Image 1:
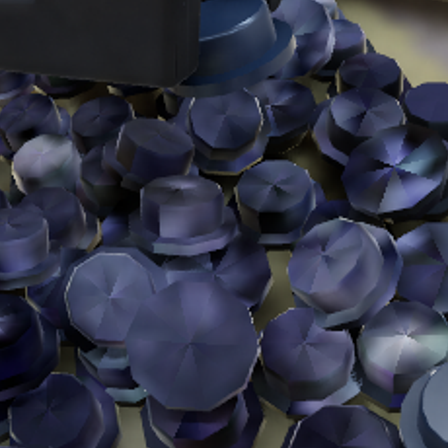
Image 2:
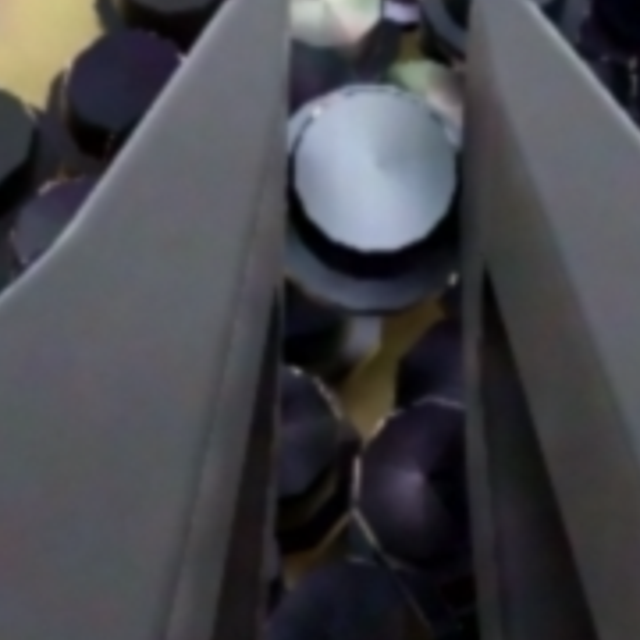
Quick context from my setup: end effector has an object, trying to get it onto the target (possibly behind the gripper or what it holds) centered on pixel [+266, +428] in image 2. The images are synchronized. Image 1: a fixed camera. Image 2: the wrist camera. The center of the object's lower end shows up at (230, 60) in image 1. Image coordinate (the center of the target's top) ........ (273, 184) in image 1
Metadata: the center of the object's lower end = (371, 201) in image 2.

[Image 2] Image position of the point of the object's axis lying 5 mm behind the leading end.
(375, 169)
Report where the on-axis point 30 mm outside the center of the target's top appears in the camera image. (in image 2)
(277, 152)
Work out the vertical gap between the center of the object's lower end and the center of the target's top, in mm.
23
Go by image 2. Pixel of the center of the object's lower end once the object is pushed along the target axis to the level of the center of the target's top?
(353, 401)
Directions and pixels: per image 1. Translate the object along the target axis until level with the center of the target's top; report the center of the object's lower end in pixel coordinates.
(258, 219)
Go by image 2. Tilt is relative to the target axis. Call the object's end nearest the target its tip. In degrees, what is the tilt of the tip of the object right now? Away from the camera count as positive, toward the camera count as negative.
+12.7°
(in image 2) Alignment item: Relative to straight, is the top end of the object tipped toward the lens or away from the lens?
The top end is tipped 12.7° toward the lens.
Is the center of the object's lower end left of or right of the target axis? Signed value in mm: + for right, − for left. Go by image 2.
+6
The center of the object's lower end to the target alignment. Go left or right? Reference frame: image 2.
left
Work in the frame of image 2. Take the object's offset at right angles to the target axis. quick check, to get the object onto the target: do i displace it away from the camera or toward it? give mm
toward the camera, 2 mm
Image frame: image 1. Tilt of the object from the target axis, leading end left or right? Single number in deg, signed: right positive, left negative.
+8.7
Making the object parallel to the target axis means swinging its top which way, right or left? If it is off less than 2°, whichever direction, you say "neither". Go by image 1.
right
